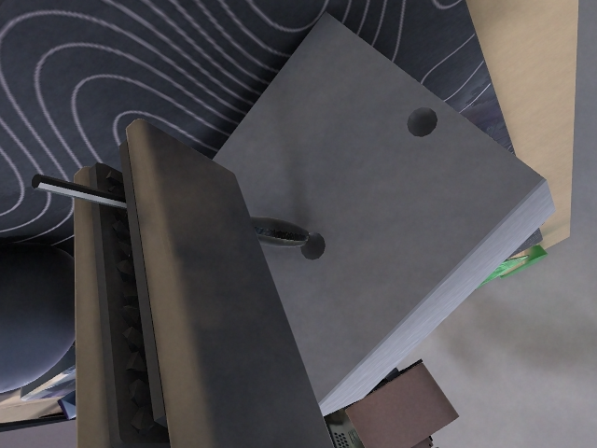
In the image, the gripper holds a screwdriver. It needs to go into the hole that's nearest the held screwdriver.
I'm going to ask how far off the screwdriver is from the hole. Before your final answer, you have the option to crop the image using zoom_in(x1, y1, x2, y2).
zoom_in(220, 180, 330, 290)
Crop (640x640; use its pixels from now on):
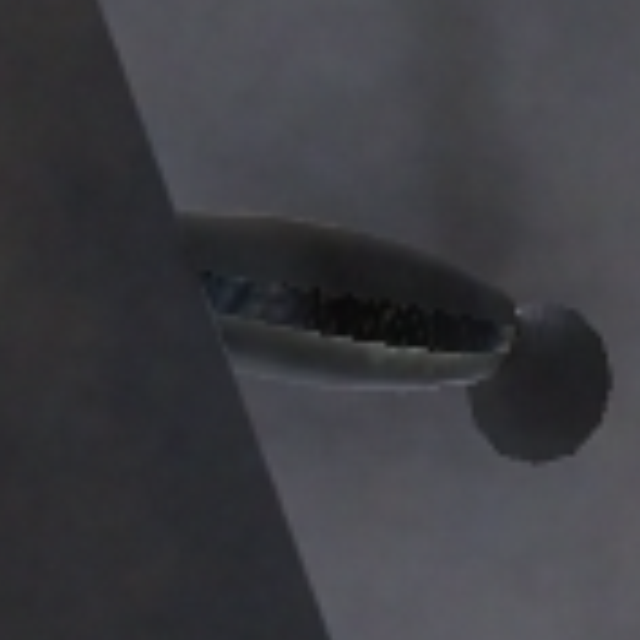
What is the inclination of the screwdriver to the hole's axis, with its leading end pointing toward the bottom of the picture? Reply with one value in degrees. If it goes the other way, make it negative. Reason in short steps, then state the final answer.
Leading end at (475, 330)
20 mm back along its center line: (244, 287)
If it were straight, that would be at (242, 280)
The difference has a component of 5.9 px toward the bottom of the picture
At about 23.78 px/mm, that's 5.9 / 23.78 = 0.2 mm
Its back end leans asin(0.2 / 20) = 1° that way, so its leading end points toward the top of the picture
Final answer: -1
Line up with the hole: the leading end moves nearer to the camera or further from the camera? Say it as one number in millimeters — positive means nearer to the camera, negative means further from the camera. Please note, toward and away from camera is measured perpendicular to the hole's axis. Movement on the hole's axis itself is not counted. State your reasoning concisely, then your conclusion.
Leading end at (475, 330), hole at (538, 382)
Gap along the axis ≈ 1.8 mm
Pushed straight in, it lands at (493, 334)
Its miss has a component of 53.5 px further from the camera
Scale that way ≈ 18.06 px/mm
Offset = 53.5 / 18.06 = 3.0 mm
Final answer: +3.0
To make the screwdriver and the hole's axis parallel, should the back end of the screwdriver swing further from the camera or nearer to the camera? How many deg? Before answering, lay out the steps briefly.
If it were straight, the screwdriver would be seen about 30° from end-on
It's seen about 30° from end-on
Its back end leans 30 - 30 = 0°
Final answer: 0°
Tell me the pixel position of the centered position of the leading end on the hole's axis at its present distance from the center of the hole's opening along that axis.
(520, 379)
